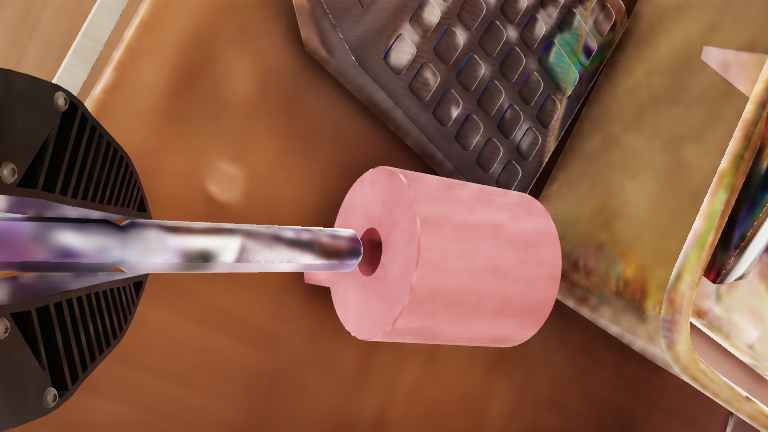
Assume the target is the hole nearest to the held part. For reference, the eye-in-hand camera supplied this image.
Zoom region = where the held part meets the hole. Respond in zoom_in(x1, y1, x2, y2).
zoom_in(170, 130, 430, 390)
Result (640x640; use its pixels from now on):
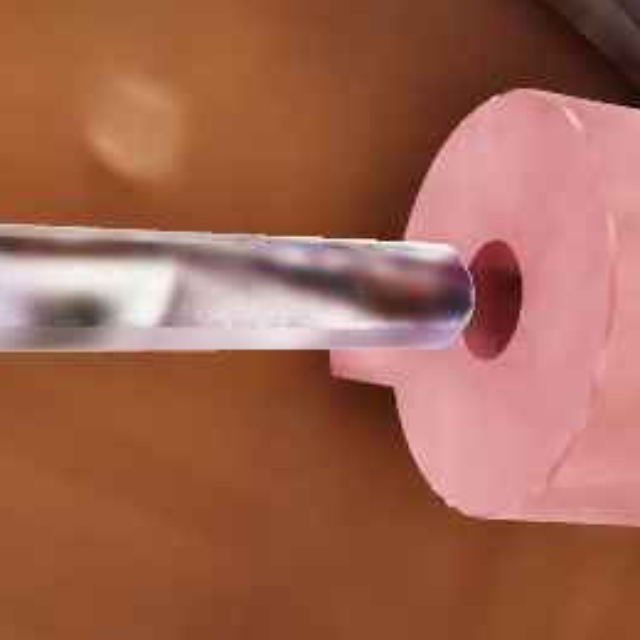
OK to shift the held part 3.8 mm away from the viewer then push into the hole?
Not yet. Tilt the held part's tail end 5 degrees toward the top of the picture, pivoting on its leading end. Then make that move, and push it straight in.
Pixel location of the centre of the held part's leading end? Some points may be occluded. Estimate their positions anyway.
[458, 296]
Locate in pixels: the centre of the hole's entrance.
[490, 300]
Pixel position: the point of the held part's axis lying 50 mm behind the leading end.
[68, 289]
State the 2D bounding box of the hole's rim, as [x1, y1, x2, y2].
[459, 239, 522, 361]
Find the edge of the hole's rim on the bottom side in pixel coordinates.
[482, 361]
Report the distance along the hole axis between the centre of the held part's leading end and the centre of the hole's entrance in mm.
6.9 mm
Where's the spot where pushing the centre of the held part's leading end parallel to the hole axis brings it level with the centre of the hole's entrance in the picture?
[505, 301]
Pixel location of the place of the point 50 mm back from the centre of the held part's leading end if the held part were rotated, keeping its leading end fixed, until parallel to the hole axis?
[69, 249]
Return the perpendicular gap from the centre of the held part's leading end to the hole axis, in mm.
3.8 mm
